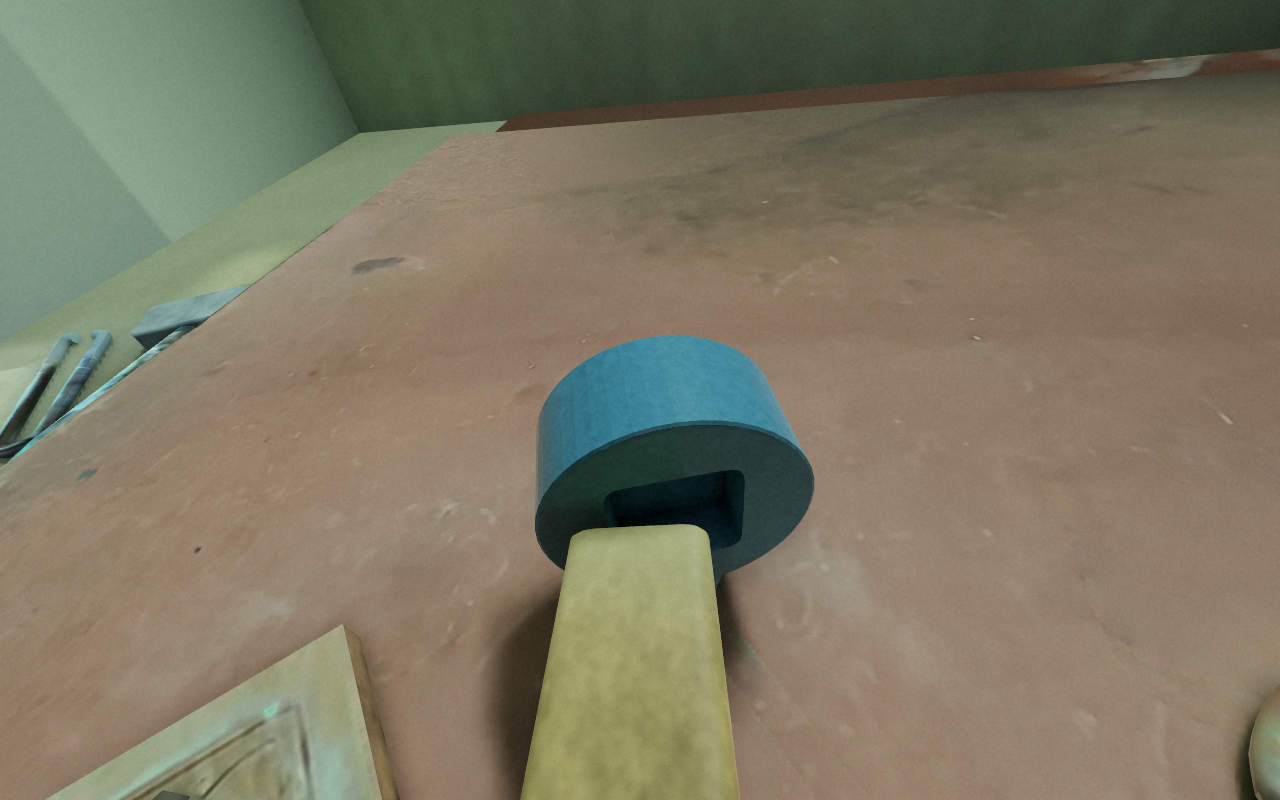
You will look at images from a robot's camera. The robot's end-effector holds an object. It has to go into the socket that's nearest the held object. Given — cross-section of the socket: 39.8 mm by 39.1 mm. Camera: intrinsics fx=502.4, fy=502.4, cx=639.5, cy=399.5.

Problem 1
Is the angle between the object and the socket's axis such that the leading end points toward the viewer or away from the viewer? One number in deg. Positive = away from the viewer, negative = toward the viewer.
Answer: 4
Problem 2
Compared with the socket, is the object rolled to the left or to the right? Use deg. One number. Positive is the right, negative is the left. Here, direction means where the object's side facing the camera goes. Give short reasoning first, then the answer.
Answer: Across its leading end, its midline runs from (584, 564) to (708, 558)
Matched to the socket, that would run from (584, 563) to (708, 558)
So it's rolled about 1° to the left
=> -1
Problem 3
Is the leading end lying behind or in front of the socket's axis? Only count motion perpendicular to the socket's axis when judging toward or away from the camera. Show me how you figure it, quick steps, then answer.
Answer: Leading end at (645, 561), socket at (677, 521)
Gap along the axis ≈ 7.9 mm
Pushed straight in, it lands at (641, 537)
Its miss has a component of 8.4 px away from the viewer
Scale that way ≈ 1.87 px/mm
Offset = 8.4 / 1.87 = 4.5 mm
=> Behind
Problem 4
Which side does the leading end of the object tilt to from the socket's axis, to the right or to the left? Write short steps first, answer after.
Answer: Leading end at (645, 561)
30 mm back along its center line: (642, 673)
If it were straight, that would be at (663, 674)
The difference has a component of 20.2 px to the left
At about 4.17 px/mm, that's 20.2 / 4.17 = 4.8 mm
Its back end leans asin(4.8 / 30) = 9° that way, so its leading end points to the right
=> Right
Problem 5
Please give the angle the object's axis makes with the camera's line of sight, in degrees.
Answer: 58°
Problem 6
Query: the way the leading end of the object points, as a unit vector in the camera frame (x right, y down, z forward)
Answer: [0.03, -0.65, 0.76]
